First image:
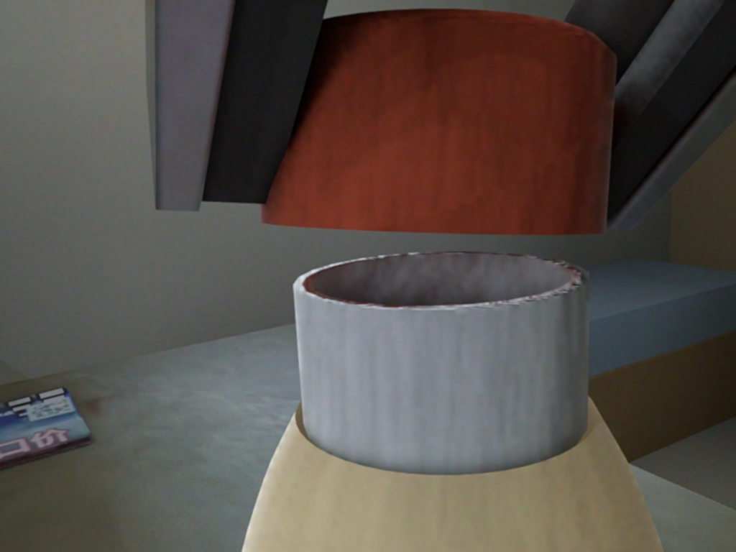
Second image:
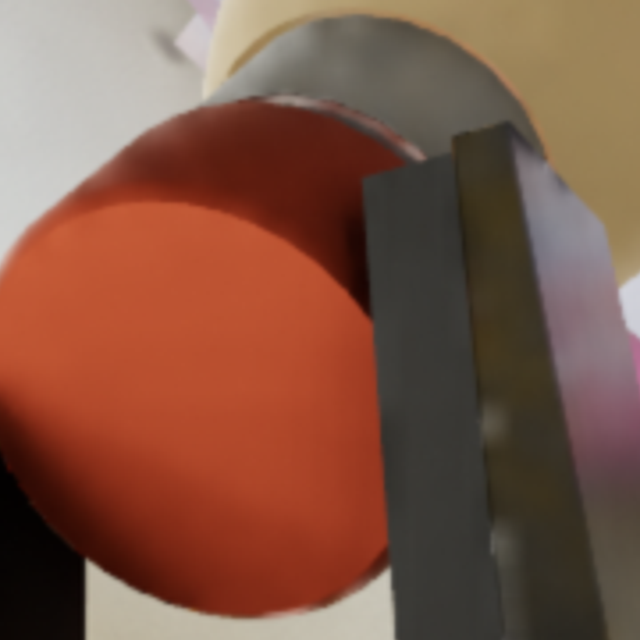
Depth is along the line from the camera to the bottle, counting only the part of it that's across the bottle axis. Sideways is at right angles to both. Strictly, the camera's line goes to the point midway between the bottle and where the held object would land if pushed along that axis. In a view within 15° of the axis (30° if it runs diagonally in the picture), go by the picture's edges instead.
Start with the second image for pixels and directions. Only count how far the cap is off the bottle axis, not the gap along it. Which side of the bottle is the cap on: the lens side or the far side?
the far side
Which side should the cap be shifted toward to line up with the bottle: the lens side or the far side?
the lens side
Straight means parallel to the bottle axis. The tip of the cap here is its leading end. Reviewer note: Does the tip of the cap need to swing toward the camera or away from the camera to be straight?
The tip needs to swing 6.4° toward the camera.
